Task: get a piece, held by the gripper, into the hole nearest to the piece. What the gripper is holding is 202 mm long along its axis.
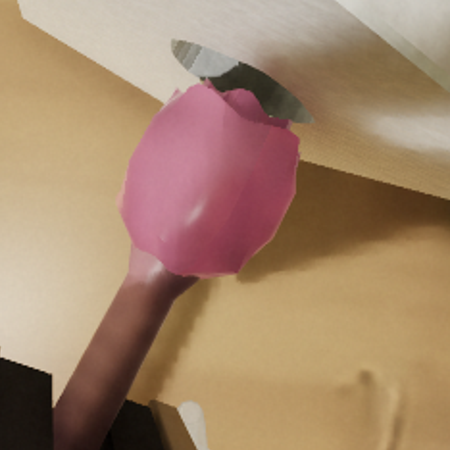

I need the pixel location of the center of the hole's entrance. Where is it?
[238, 84]

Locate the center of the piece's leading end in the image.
[248, 102]

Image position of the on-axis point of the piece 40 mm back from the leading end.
[94, 393]

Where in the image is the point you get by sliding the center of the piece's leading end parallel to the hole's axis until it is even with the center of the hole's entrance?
[253, 93]

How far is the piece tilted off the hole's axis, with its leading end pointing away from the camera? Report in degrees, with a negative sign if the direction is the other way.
-1
